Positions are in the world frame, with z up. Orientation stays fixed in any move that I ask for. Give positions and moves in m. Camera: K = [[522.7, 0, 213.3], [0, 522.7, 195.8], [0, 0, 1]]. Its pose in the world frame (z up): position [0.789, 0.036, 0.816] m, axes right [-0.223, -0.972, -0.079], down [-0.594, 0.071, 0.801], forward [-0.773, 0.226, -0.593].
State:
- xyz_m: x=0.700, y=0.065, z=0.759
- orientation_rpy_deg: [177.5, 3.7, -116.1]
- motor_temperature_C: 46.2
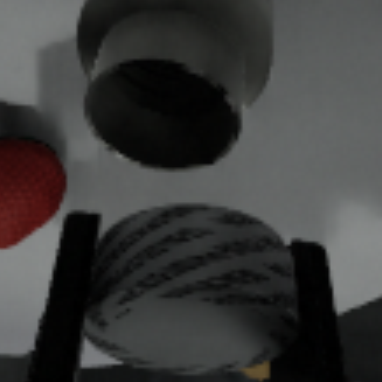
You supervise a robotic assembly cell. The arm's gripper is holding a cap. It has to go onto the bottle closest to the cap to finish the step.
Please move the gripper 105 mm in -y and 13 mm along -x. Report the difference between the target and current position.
x=-0.013, y=-0.105, z=0.000
